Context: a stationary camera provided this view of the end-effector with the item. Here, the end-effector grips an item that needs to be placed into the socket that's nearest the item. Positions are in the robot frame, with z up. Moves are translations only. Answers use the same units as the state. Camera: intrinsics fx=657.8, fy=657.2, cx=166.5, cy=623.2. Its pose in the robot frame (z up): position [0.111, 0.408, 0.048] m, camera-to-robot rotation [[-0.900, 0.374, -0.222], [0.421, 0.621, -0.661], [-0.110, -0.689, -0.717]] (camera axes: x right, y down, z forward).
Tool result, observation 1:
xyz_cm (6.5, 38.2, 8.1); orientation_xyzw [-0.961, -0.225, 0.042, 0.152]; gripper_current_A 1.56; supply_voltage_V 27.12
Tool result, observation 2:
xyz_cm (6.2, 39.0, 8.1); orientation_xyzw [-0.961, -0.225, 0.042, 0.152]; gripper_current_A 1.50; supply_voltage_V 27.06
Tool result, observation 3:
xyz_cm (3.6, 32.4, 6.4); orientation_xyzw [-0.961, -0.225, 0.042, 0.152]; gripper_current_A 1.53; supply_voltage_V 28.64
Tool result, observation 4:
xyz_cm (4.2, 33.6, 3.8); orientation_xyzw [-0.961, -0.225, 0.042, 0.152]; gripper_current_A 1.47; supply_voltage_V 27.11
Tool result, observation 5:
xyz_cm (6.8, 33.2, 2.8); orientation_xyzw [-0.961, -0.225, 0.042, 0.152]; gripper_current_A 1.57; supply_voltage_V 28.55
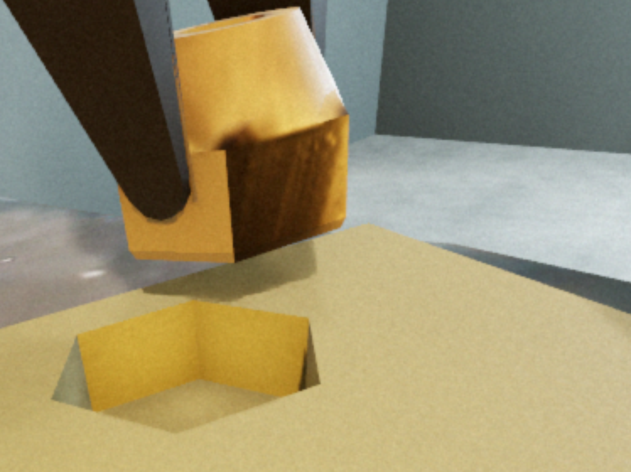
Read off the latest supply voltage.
28.55 V
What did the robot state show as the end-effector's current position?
(6.8, 33.2, 2.8)
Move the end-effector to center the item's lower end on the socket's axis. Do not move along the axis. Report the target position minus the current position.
(1.3, 1.0, 0.0)
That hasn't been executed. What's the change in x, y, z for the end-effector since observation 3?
(3.2, 0.8, -3.6)
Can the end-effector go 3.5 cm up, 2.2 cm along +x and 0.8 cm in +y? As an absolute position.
(9.0, 34.0, 6.3)
